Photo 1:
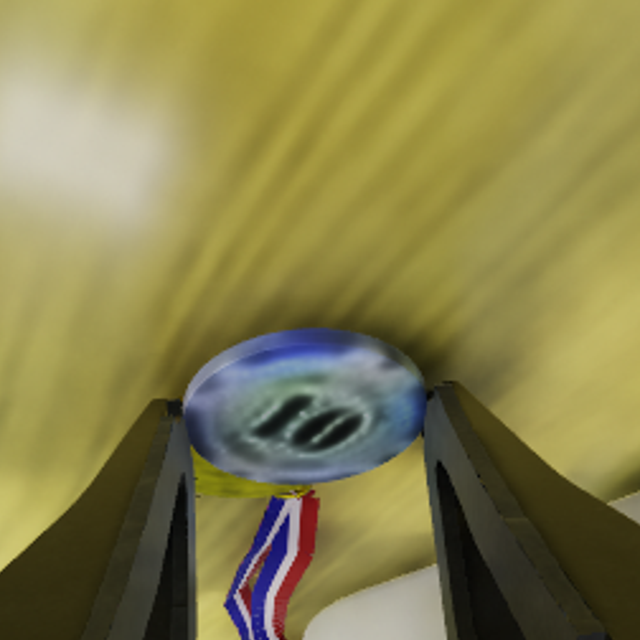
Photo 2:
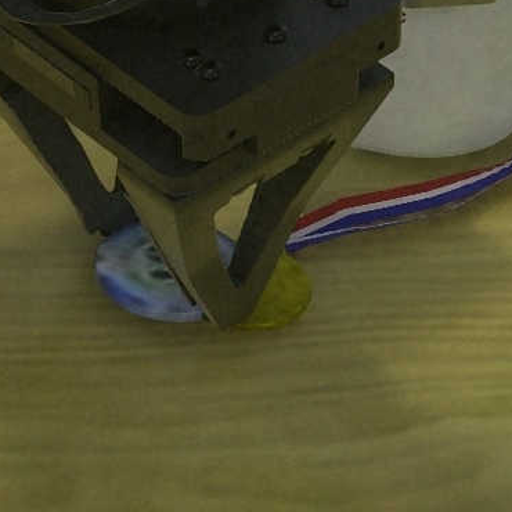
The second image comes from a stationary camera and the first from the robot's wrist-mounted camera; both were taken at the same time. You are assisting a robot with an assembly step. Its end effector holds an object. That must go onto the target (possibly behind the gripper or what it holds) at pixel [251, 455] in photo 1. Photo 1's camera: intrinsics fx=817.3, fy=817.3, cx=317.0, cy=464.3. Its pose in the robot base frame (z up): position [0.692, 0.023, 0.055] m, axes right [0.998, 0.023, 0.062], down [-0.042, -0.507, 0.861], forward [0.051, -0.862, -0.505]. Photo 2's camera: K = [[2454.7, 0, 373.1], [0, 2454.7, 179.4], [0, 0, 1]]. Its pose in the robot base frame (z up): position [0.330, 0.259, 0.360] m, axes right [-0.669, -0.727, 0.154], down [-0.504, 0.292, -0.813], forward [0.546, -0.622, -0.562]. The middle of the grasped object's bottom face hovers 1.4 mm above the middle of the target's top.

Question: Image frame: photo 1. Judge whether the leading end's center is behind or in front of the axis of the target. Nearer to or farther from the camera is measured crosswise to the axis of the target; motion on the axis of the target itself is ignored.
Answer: in front

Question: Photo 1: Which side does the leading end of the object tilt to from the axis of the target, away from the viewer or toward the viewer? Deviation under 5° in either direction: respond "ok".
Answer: ok

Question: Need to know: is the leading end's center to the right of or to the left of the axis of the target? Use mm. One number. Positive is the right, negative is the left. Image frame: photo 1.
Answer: 9.8

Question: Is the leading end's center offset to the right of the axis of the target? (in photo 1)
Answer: yes
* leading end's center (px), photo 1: (305, 407)
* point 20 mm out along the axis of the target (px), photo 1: (253, 555)
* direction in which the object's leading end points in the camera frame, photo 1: [-0.08, -0.85, 0.52]
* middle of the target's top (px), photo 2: (245, 277)
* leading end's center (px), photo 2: (172, 274)
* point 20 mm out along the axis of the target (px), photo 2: (255, 215)
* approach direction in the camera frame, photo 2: [-0.15, 0.81, 0.56]
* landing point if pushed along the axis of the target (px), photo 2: (171, 278)
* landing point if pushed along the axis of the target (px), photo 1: (305, 400)

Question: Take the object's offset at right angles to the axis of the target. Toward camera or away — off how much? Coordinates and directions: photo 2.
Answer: 4.8 mm toward the camera.

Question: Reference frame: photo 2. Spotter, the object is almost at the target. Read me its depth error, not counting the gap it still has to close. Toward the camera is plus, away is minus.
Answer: +4.8 mm
